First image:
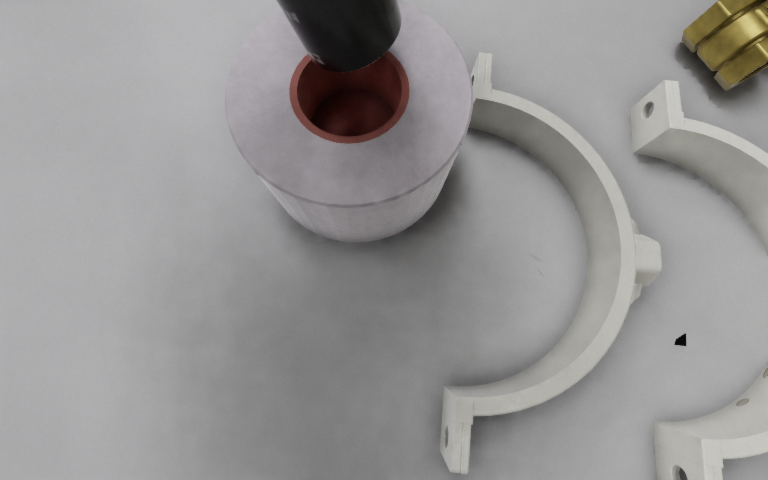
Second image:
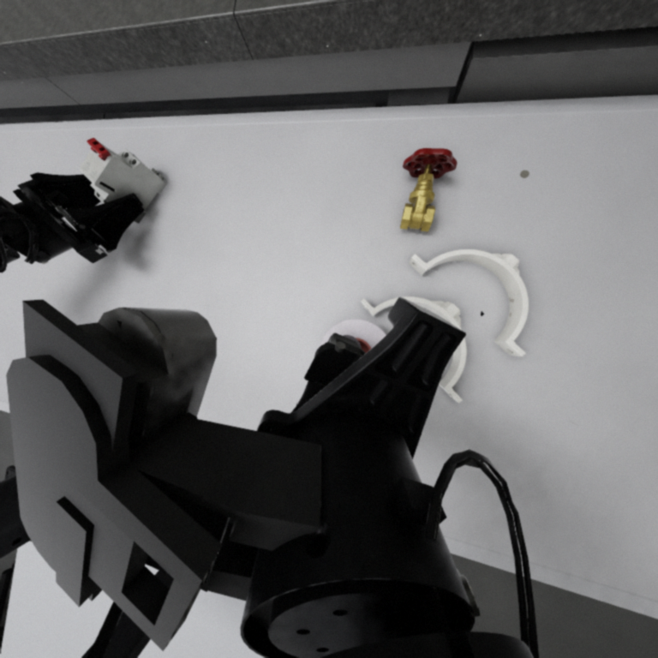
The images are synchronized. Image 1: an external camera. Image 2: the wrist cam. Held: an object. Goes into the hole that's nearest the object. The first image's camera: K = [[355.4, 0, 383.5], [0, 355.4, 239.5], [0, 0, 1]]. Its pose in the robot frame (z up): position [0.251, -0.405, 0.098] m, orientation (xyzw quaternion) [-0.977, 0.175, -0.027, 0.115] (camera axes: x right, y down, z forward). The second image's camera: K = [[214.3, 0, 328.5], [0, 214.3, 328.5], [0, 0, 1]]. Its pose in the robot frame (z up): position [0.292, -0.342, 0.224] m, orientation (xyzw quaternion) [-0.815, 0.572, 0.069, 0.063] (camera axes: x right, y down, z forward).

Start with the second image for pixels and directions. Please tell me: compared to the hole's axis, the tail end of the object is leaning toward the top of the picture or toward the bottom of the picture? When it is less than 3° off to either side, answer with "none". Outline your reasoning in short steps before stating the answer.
Leading end at [347, 348]
10 mm back along its center line: [344, 351]
If it were straight, that would be at [346, 349]
The difference has a component of 1.8 px toward the bottom of the picture
At about 1.08 px/mm, that's 1.8 / 1.08 = 1.7 mm
Its tail end leans asin(1.7 / 10) = 10° that way, so its leading end points toward the top of the picture
So: down
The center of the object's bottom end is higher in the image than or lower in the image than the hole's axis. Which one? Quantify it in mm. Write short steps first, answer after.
Leading end at [347, 348], hole at [354, 355]
Gap along the axis ≈ 10.9 mm
Pushed straight in, it lands at [348, 348]
Its miss has a component of 7.5 px toward the top of the picture
Scale that way ≈ 0.98 px/mm
Offset = 7.5 / 0.98 = 7.7 mm
So: 7.7 mm higher
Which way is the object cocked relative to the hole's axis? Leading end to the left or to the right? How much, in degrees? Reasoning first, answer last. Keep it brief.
Leading end at [347, 348]
10 mm back along its center line: [344, 351]
If it were straight, that would be at [346, 349]
The difference has a component of 2.6 px to the left
At about 1.07 px/mm, that's 2.6 / 1.07 = 2.4 mm
Its tail end leans asin(2.4 / 10) = 14° that way, so its leading end points to the right
So: 14° right
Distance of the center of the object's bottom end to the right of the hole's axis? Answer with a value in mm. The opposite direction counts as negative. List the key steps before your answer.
Leading end at [347, 348], hole at [354, 355]
Gap along the axis ≈ 10.9 mm
Pushed straight in, it lands at [348, 348]
Its miss has a component of 5.8 px to the left
Scale that way ≈ 0.98 px/mm
Offset = 5.8 / 0.98 = 5.9 mm
So: -5.9
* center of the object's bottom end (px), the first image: [354, 34]
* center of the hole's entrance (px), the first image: [349, 89]
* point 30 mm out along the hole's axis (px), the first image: [338, 1]
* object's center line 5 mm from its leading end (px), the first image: [347, 19]
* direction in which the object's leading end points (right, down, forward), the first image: [0.27, 0.30, 0.92]
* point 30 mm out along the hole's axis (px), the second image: [352, 358]
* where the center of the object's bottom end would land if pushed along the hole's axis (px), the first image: [356, 62]
